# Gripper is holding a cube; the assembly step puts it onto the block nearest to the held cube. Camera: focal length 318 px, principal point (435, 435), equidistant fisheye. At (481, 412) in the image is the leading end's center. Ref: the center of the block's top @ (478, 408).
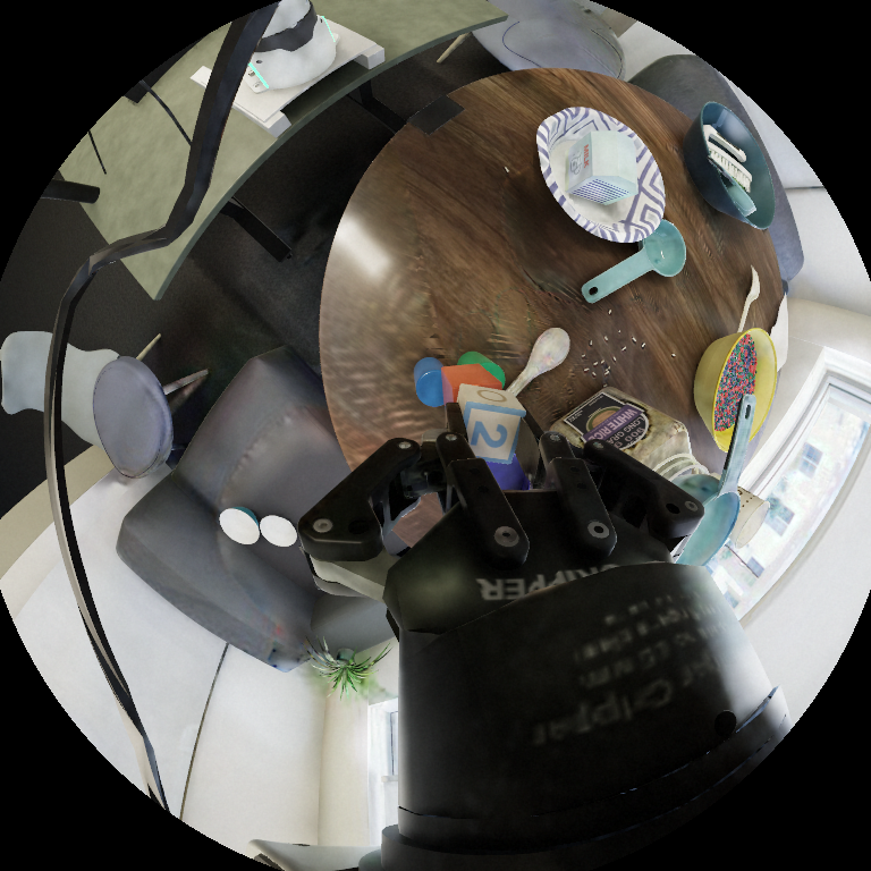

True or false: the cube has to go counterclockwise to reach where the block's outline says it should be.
True.
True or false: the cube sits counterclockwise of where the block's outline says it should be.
False.
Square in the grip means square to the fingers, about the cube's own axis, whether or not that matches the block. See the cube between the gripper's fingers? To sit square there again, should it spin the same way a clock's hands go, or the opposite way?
It should spin the opposite way to a clock's hands, by 8°.
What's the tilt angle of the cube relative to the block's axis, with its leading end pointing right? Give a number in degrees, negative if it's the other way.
4
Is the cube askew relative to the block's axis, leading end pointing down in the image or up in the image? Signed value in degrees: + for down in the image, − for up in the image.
-2
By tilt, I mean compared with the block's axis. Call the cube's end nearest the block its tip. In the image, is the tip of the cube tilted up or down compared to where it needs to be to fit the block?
up
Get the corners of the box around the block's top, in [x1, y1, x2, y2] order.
[452, 382, 503, 434]
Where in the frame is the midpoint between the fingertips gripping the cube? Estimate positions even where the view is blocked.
(483, 419)
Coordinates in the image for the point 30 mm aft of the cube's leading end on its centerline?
(490, 434)
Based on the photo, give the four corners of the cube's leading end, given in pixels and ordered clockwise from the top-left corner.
(460, 382), (512, 391), (499, 439), (450, 432)
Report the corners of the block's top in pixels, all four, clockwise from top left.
(452, 386), (502, 382), (503, 428), (455, 434)
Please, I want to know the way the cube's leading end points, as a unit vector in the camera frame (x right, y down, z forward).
[-0.02, -0.43, 0.90]
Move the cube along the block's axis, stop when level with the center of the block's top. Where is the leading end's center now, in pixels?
(478, 409)
